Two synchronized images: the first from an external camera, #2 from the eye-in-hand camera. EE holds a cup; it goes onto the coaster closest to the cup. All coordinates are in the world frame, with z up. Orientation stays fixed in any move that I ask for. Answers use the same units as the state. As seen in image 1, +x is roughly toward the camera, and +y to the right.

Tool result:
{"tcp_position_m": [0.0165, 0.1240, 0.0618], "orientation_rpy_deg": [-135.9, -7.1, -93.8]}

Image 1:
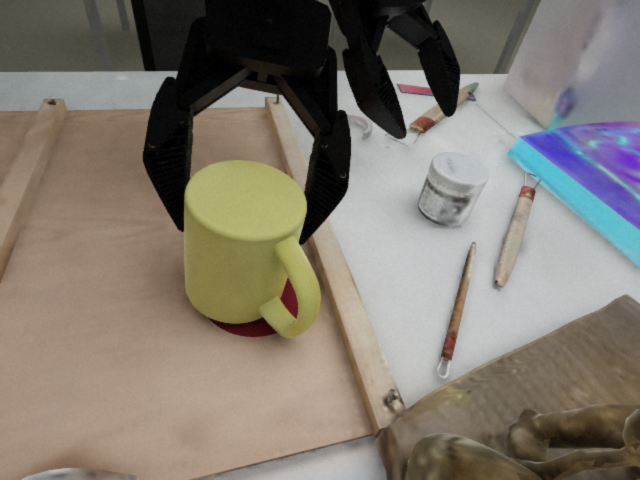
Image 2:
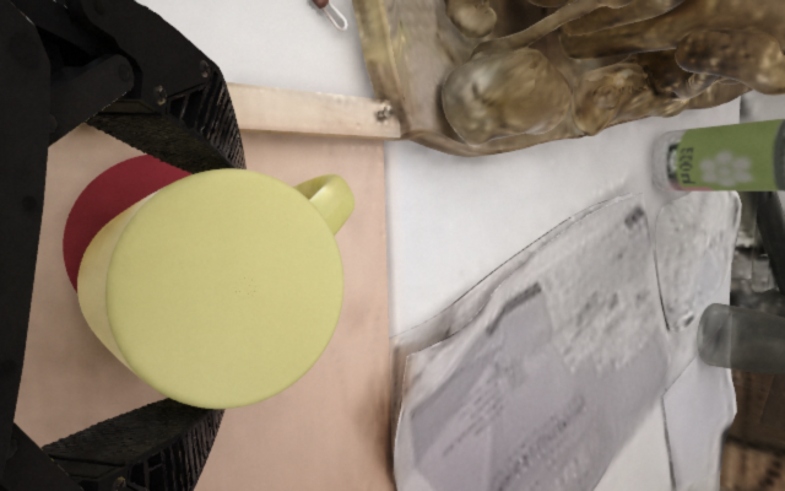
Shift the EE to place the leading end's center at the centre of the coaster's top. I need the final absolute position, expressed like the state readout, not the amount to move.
[0.0176, 0.1408, 0.0544]
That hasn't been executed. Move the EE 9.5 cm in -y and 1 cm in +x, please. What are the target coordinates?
[0.0265, 0.0290, 0.0618]
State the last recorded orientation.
[-135.9, -7.1, -93.8]
